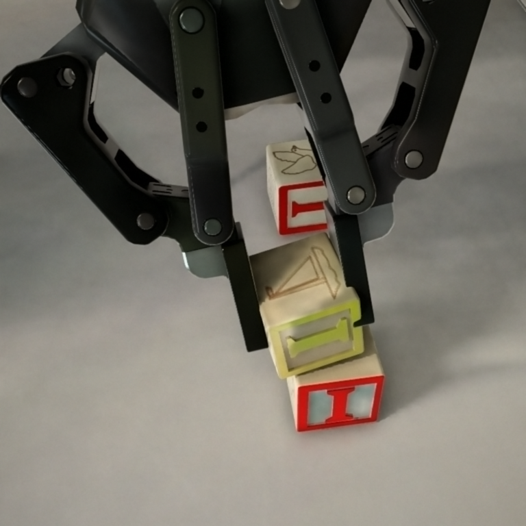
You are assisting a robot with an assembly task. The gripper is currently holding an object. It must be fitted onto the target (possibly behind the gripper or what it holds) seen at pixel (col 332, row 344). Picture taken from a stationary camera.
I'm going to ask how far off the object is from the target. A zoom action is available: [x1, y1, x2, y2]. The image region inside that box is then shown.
[200, 210, 430, 440]
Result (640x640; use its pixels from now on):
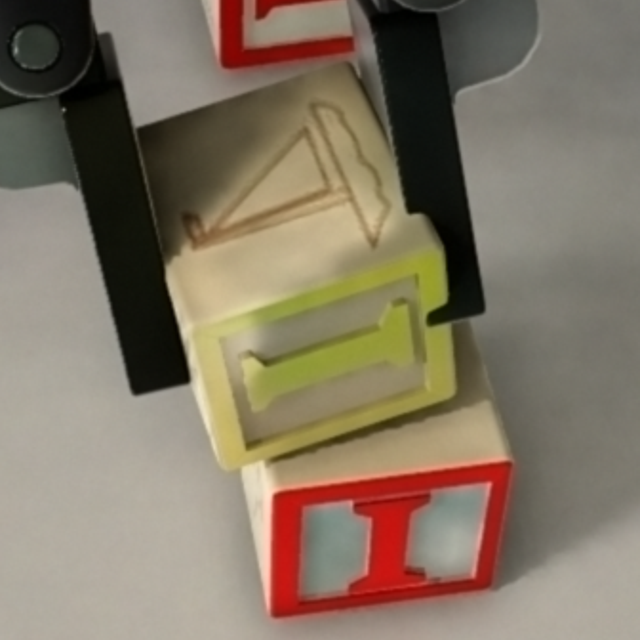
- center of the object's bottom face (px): (300, 337)
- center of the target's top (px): (367, 373)
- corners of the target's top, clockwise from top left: (229, 291), (456, 263), (517, 461), (270, 494)
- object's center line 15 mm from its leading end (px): (287, 263)
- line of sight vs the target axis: 36.9°
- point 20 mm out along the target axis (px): (375, 269)
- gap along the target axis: 2 mm
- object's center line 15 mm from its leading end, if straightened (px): (303, 260)

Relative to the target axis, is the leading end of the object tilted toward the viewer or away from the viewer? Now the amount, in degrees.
2.4° away

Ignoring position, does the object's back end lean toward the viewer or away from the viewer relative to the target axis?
toward

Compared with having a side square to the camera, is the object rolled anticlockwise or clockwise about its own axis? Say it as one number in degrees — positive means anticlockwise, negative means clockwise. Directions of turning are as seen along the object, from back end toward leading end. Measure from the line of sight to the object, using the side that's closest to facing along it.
+9.6

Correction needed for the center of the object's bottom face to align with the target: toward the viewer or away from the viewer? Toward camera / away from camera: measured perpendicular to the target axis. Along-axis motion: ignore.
toward

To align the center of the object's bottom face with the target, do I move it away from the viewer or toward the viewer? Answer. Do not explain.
toward

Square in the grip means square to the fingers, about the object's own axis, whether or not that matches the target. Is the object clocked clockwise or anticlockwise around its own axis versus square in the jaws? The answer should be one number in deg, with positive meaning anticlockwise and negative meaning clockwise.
+6.3

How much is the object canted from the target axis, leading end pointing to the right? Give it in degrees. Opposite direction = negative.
+7.3

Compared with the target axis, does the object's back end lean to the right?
no

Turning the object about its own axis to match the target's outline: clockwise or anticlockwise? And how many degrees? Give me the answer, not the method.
7.7° clockwise

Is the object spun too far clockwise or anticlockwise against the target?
anticlockwise
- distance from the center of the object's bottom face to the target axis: 9 mm
